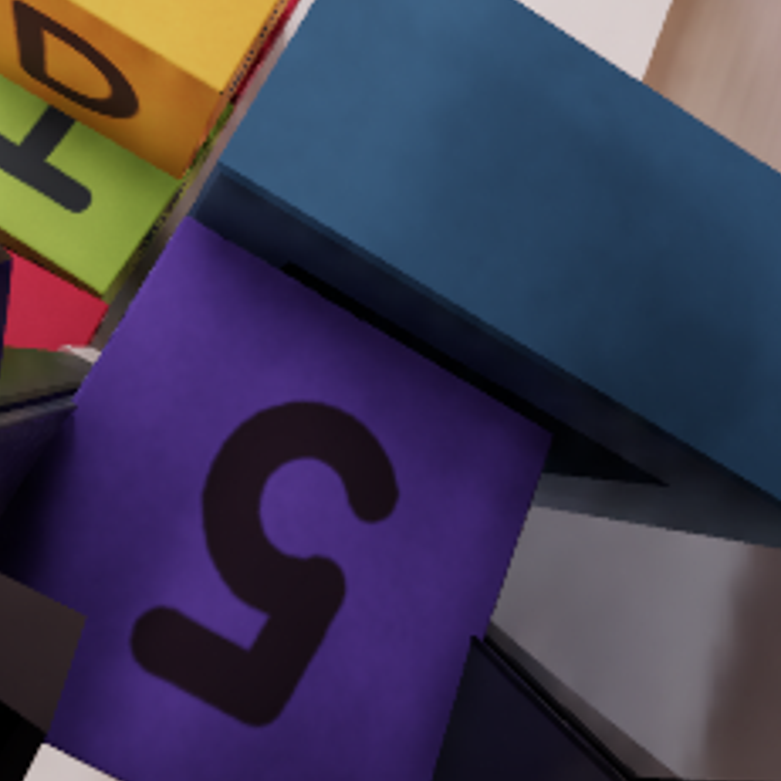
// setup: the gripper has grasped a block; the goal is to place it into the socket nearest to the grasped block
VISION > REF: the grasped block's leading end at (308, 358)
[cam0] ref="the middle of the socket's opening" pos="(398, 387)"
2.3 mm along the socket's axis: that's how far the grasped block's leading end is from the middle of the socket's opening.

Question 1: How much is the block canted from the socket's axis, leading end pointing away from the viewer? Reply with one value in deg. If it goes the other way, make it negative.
4
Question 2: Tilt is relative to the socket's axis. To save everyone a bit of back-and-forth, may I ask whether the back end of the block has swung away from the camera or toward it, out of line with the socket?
Toward
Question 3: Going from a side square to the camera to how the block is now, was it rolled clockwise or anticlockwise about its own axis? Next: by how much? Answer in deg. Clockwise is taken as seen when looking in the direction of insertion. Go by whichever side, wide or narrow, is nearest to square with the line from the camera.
Clockwise, 12°
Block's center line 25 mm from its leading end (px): (225, 525)
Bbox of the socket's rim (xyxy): [211, 260, 671, 486]
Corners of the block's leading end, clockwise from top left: (186, 212), (557, 434), (385, 451), (134, 305)
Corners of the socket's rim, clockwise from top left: (211, 319), (291, 260), (671, 486), (464, 465)
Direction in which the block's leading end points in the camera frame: [0.44, -0.81, 0.38]
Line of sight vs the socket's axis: 77°
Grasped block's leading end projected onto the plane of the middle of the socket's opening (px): (315, 344)
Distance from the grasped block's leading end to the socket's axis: 1.31 cm
